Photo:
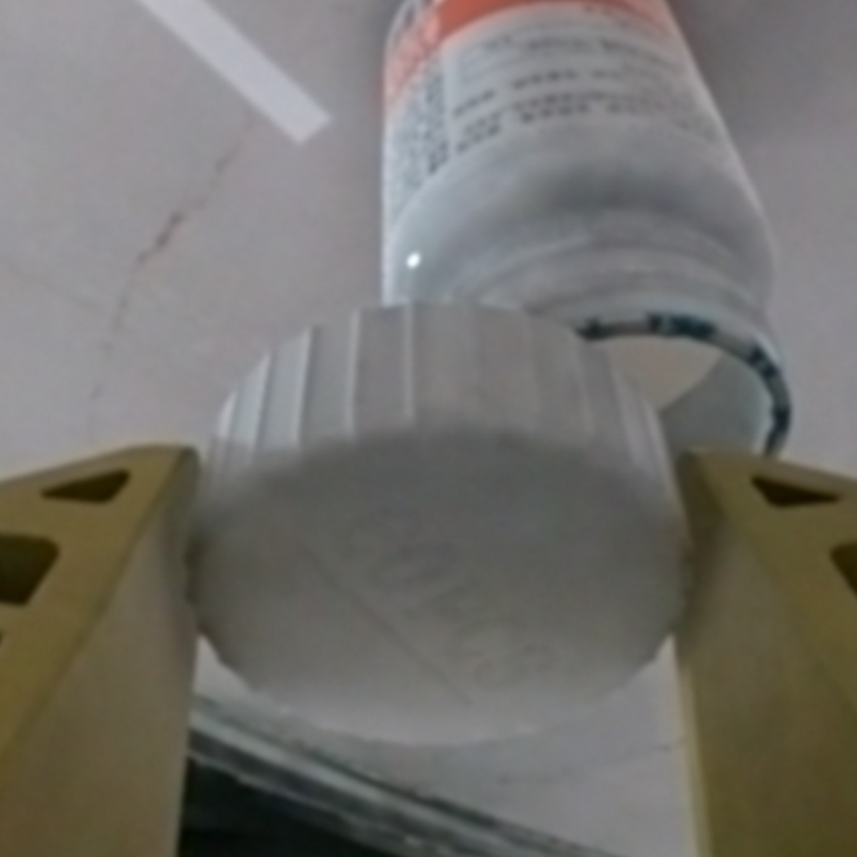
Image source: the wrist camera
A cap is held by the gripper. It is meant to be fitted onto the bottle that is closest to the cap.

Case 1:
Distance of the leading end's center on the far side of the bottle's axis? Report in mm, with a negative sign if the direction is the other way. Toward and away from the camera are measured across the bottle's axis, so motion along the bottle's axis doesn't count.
-3.5
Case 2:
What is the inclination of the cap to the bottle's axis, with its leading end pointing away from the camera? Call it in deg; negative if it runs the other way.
+9
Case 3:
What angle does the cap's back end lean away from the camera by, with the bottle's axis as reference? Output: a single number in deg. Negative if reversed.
-9
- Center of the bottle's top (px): (614, 453)
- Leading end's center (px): (436, 487)
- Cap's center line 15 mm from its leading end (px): (440, 609)
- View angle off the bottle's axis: 52°
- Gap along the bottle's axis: 4.1 mm
